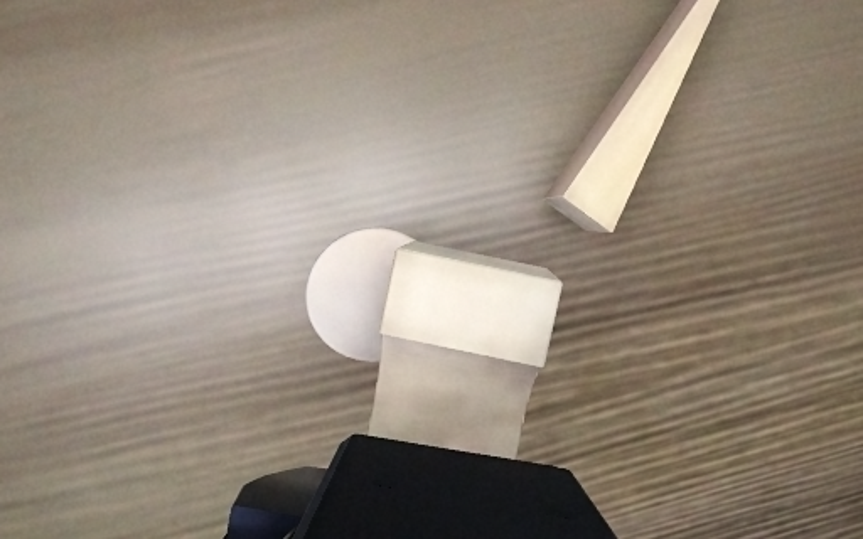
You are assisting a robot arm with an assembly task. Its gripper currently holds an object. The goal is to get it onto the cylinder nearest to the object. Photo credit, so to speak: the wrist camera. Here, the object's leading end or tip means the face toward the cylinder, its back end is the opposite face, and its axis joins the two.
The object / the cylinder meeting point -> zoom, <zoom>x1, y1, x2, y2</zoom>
<zoom>230, 19, 750, 539</zoom>
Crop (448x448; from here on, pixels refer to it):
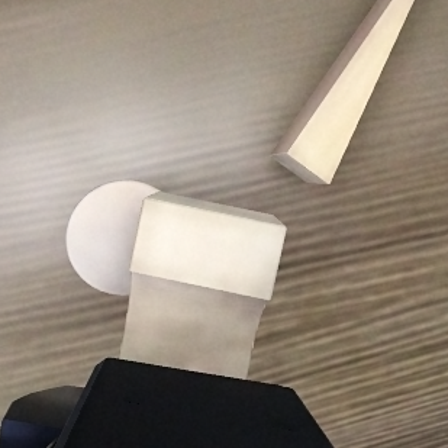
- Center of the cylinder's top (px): (125, 238)
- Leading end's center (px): (189, 326)
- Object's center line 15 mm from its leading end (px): (187, 342)
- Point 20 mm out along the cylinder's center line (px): (123, 247)
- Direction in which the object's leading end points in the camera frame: [0.07, -0.07, 1.00]
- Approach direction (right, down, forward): [-0.06, -0.07, 1.00]
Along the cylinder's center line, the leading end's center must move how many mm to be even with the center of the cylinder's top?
Hard to tell from nearly end-on: roughly 0 to 9 mm. A side view would settle it.
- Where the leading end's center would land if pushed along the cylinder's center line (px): (187, 320)
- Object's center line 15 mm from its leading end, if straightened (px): (196, 342)
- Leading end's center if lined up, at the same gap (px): (124, 240)
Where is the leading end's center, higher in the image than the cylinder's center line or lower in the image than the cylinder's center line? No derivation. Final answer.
Lower
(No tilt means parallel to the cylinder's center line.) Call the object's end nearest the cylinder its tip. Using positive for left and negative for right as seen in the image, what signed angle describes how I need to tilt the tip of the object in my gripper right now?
7°
